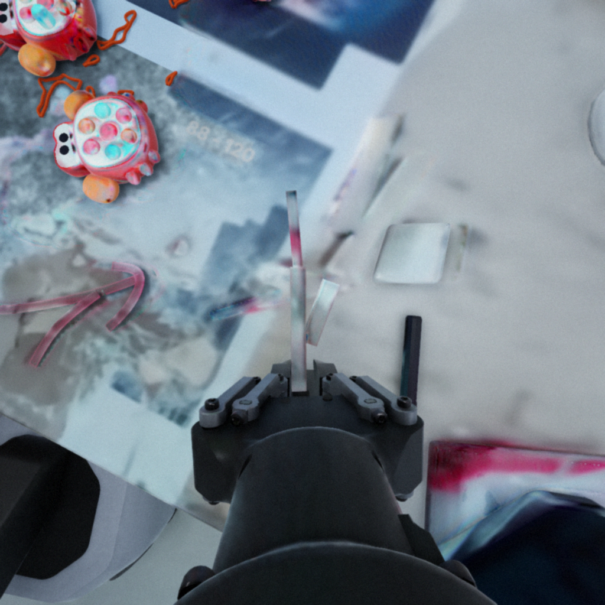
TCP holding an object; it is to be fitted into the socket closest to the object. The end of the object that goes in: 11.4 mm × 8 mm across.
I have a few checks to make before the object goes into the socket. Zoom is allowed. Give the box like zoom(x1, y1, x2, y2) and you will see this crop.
zoom(260, 320, 360, 420)
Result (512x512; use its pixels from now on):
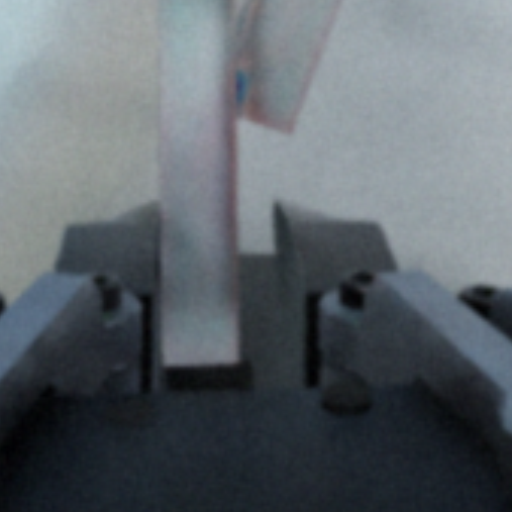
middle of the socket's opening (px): (210, 381)
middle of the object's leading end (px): (199, 352)
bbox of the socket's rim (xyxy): [165, 359, 256, 404]
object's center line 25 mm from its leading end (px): (194, 192)
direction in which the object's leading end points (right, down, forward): [0.02, 0.98, 0.18]
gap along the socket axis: 5.5 mm
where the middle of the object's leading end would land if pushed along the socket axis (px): (197, 383)
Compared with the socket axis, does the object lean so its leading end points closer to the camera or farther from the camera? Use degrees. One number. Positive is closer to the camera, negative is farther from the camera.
10.4
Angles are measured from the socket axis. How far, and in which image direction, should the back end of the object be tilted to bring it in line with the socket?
4.4° to the right
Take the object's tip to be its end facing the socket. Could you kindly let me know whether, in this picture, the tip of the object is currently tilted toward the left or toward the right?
The tip is tilted toward the right.
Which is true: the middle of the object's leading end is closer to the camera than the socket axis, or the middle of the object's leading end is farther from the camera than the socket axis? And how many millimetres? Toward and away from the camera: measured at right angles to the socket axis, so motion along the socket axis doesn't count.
0.5 mm closer
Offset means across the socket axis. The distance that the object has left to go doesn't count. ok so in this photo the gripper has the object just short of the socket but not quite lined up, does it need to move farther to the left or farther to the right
farther to the right
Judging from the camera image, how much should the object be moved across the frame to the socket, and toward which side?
1.9 mm toward the right
